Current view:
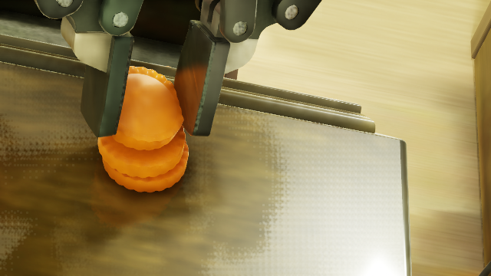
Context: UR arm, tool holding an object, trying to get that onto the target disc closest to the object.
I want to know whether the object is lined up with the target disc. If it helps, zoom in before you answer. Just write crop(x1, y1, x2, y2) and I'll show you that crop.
crop(40, 60, 200, 220)
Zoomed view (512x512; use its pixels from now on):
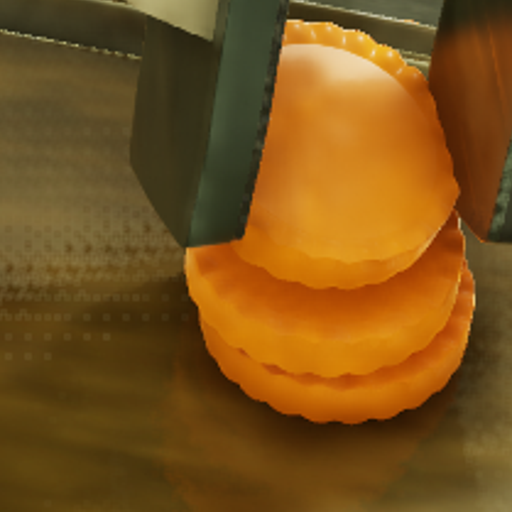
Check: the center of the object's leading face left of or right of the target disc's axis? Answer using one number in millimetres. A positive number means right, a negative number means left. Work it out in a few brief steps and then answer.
Leading end at (311, 168), target disc at (328, 234)
Gap along the axis ≈ 7.4 mm
Pushed straight on, it lands at (305, 212)
Its miss has a component of 25.5 px left
Scale that way ≈ 8.71 px/mm
Offset = 25.5 / 8.71 = 2.9 mm
=> -2.9
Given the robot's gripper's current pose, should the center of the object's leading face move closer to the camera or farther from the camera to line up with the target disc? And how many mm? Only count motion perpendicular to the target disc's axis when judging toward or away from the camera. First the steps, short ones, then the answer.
Leading end at (311, 168), target disc at (328, 234)
Gap along the axis ≈ 7.4 mm
Pushed straight on, it lands at (305, 212)
Its miss has a component of 18.5 px farther from the camera
Scale that way ≈ 6.42 px/mm
Offset = 18.5 / 6.42 = 2.9 mm
=> closer, 2.9 mm
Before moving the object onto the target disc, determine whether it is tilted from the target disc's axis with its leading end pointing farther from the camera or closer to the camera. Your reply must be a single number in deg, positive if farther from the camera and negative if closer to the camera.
9
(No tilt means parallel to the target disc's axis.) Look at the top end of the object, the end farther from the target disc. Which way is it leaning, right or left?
Right
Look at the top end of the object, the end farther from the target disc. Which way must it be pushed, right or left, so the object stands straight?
Left
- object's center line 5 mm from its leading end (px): (325, 146)
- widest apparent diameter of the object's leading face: 280 px
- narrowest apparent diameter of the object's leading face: 222 px
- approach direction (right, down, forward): [-0.18, 0.66, 0.73]
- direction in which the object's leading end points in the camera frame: [-0.41, 0.49, 0.77]
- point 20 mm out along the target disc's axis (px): (345, 114)
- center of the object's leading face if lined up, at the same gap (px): (334, 190)
